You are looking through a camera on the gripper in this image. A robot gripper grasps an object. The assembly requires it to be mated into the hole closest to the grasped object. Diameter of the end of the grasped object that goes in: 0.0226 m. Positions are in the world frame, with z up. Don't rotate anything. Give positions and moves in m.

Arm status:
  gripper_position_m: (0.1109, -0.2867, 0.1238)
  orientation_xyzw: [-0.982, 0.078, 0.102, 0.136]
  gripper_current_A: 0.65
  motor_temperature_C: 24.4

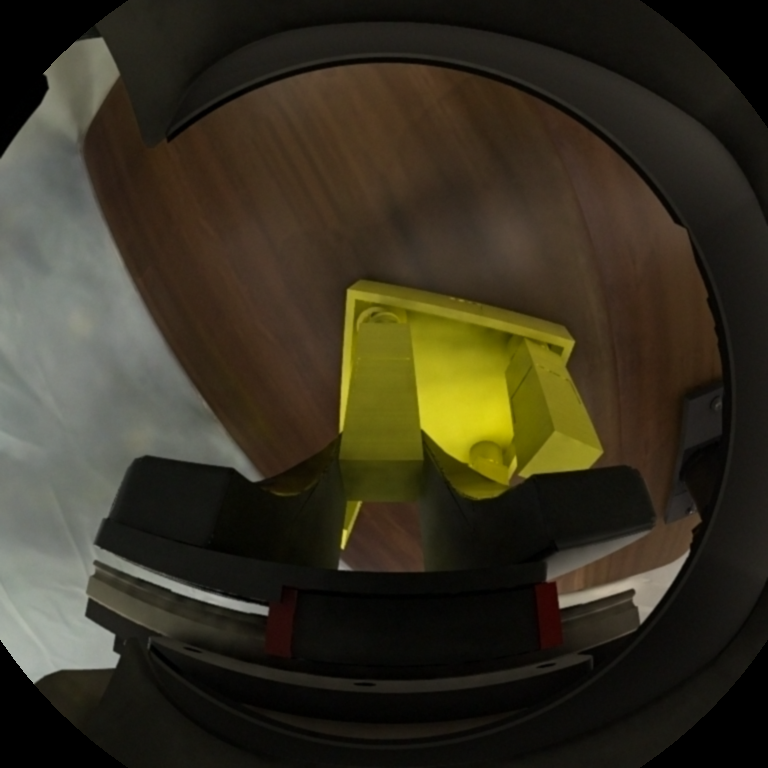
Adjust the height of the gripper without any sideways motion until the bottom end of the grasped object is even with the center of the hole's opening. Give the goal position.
(0.1109, -0.2867, 0.1182)
